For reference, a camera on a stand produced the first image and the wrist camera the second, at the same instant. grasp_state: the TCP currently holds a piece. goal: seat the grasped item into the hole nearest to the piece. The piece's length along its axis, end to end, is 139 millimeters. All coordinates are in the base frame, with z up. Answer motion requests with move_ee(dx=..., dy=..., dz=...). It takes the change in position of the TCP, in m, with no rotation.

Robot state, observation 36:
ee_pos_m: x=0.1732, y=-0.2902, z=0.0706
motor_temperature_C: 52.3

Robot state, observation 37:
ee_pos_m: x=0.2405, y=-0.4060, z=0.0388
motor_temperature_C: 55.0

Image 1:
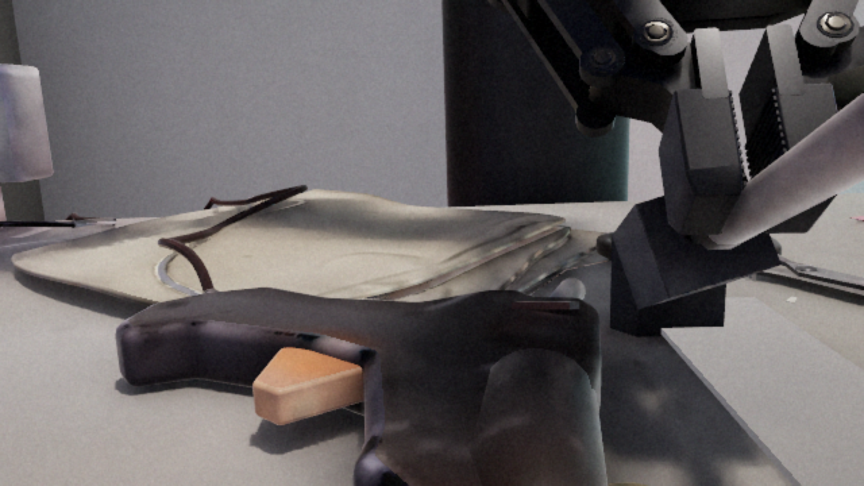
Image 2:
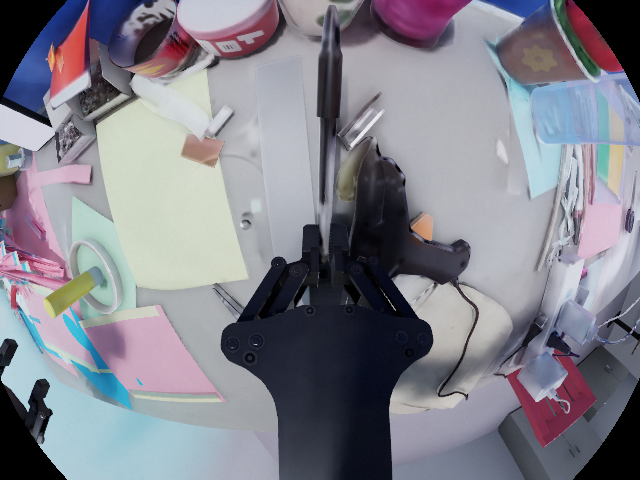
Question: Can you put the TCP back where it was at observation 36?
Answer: move_ee(dx=-0.0673, dy=0.1158, dz=0.0318)
